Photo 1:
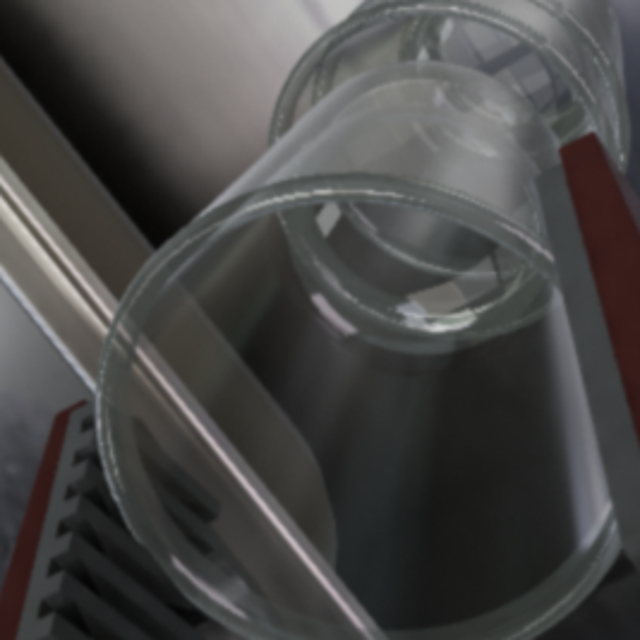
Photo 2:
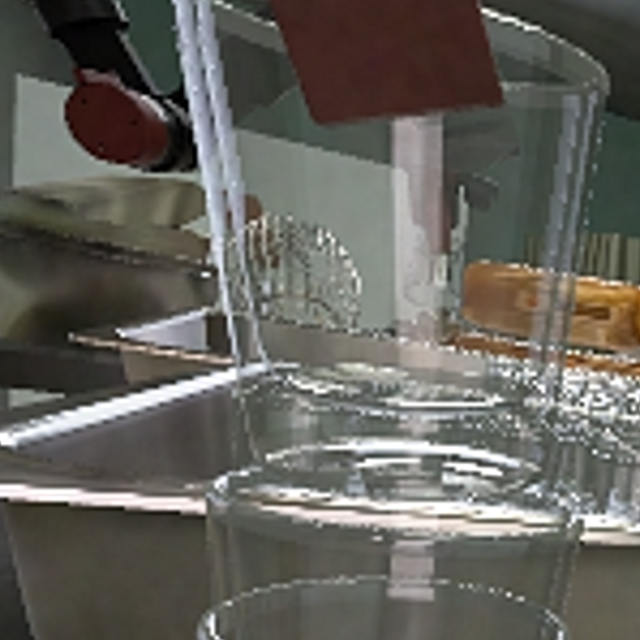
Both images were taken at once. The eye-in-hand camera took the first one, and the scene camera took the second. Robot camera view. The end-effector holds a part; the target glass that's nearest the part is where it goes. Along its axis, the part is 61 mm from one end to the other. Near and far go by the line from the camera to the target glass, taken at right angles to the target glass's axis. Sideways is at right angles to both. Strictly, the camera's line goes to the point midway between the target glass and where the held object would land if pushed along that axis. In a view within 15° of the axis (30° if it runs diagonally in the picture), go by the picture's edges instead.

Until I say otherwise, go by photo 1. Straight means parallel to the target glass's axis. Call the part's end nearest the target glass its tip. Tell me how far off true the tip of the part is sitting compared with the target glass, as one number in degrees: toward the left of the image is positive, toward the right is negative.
7°

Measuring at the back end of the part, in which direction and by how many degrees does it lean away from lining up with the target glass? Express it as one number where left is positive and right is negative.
-7°

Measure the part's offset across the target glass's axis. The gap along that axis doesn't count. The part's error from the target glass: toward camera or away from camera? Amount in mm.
Away from camera, 0.7 mm.

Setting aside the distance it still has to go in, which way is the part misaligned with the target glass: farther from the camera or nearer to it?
Farther
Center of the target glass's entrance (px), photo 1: (436, 177)
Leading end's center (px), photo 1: (428, 193)
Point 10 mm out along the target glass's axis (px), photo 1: (419, 204)
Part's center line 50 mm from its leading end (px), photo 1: (378, 389)
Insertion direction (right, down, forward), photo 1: [0.23, -0.26, 0.94]
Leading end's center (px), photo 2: (412, 469)
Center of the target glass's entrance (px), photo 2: (413, 497)
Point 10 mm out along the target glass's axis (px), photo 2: (419, 433)
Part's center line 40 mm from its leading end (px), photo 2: (410, 193)
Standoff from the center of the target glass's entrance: 4.3 mm
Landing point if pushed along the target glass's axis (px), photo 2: (409, 496)
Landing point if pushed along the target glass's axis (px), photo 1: (435, 182)
